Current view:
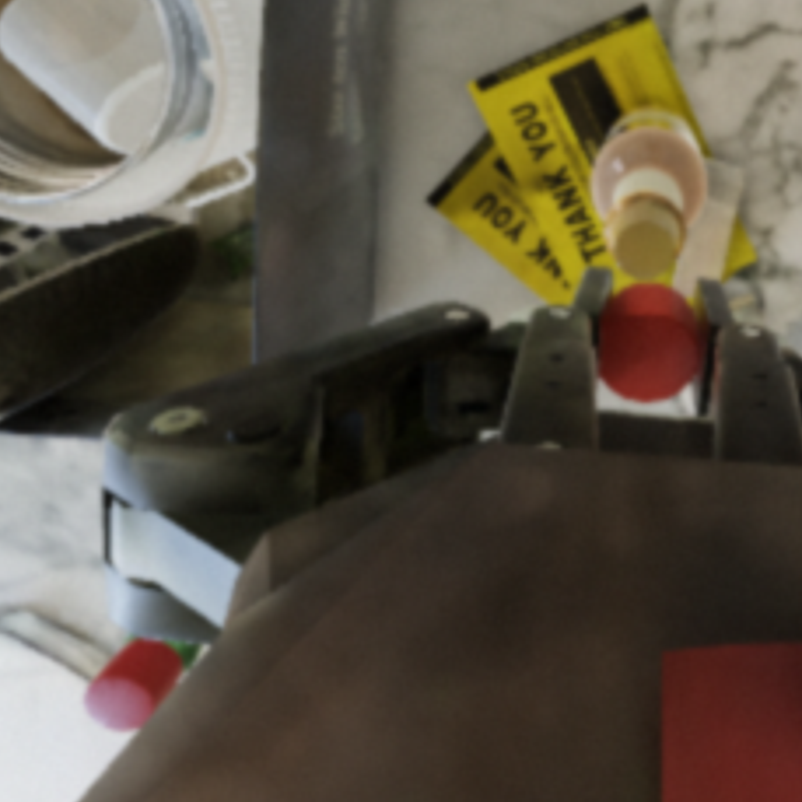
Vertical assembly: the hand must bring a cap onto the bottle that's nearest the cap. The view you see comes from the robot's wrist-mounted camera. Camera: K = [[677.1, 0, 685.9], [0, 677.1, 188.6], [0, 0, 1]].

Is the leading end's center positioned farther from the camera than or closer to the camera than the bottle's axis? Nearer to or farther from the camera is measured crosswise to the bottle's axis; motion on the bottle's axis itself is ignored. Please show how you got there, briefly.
Leading end at (648, 324), bottle at (644, 251)
Gap along the axis ≈ 35.4 mm
Pushed straight on, it lands at (649, 274)
Its miss has a component of 22.8 px farther from the camera
Scale that way ≈ 3.22 px/mm
Offset = 22.8 / 3.22 = 7.1 mm
Answer: farther
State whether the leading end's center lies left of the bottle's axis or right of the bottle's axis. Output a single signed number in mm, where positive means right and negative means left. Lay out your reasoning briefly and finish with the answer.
Leading end at (648, 324), bottle at (644, 251)
Gap along the axis ≈ 35.4 mm
Pushed straight on, it lands at (649, 274)
Its miss has a component of 6.5 px right
Scale that way ≈ 3.4 px/mm
Offset = 6.5 / 3.4 = 1.9 mm
Answer: 1.9
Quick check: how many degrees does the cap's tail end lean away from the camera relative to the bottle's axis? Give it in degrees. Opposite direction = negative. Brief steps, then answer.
Leading end at (648, 324)
10 mm back along its center line: (647, 348)
If it were straight, that would be at (647, 343)
The difference has a component of 5.3 px farther from the camera
At about 4.0 px/mm, that's 5.3 / 4.0 = 1.3 mm
Its tail end leans asin(1.3 / 10) = 7° that way, so its leading end points closer to the camera
Answer: 7
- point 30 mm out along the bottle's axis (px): (642, 289)
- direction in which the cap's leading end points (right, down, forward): [-0.03, -0.35, 0.93]
